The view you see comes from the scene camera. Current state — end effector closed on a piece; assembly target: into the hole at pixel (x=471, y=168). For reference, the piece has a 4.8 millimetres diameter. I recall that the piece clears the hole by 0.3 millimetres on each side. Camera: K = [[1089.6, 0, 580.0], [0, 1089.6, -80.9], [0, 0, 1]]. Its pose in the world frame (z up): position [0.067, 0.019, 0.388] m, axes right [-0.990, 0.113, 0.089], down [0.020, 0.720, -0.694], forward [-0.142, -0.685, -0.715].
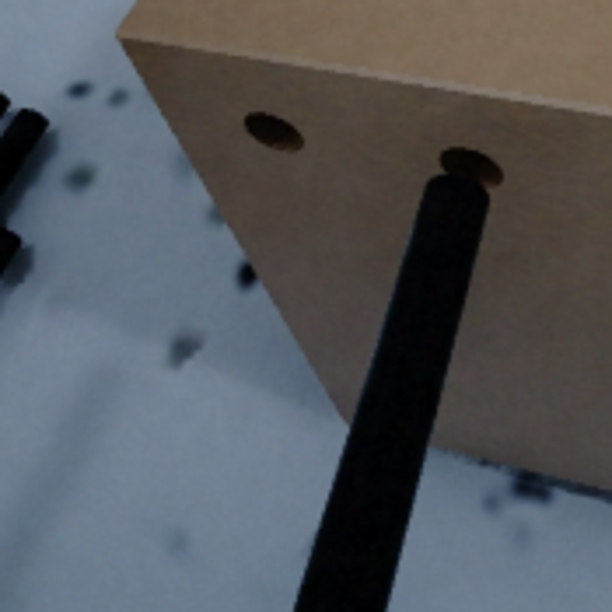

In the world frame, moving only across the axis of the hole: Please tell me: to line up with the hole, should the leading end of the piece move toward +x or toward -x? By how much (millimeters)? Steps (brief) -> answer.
Move to the right ≈ 0.2 mm, along [-0.91, 0.36, -0.18]
Move away from the viewer ≈ 6.9 mm, along [0.17, -0.07, -0.98]
x: 0.2 × -0.91 + 6.9 × 0.17 = 1.0 mm
Final answer: +x, 1.0 mm
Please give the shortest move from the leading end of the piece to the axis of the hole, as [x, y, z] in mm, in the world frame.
[1.0, -0.4, -6.8]
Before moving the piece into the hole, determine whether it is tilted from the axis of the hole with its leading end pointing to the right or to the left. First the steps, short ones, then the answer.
Leading end at (457, 195)
20 mm back along its center line: (376, 480)
If it were straight, that would be at (342, 483)
The difference has a component of 30.6 px to the right
At about 17.17 px/mm, that's 30.6 / 17.17 = 1.8 mm
Its tail end leans asin(1.8 / 20) = 5° that way, so its leading end points to the left
Final answer: left
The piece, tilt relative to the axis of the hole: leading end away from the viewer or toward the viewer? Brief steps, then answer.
If it were straight, the piece would be seen about 62° from end-on
It's seen about 55° from end-on
Its tail end leans 62 - 55 = 7° toward the viewer, so its leading end points away from the viewer
Final answer: away
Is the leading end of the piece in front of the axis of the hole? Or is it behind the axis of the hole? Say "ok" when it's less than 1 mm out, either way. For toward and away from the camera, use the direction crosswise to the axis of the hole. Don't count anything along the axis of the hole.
in front
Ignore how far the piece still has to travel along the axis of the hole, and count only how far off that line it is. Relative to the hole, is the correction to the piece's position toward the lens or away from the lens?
Away from the lens
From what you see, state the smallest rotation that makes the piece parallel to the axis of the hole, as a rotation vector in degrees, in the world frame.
[-5, 2, -6]
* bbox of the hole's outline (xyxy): [438, 147, 503, 188]
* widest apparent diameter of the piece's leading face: 68 px
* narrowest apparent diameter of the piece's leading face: 39 px
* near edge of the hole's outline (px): (477, 151)
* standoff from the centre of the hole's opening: 6.3 mm
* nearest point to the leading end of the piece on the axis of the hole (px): (443, 237)
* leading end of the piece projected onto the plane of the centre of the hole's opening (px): (485, 124)
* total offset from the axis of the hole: 6.9 mm
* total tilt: 9°
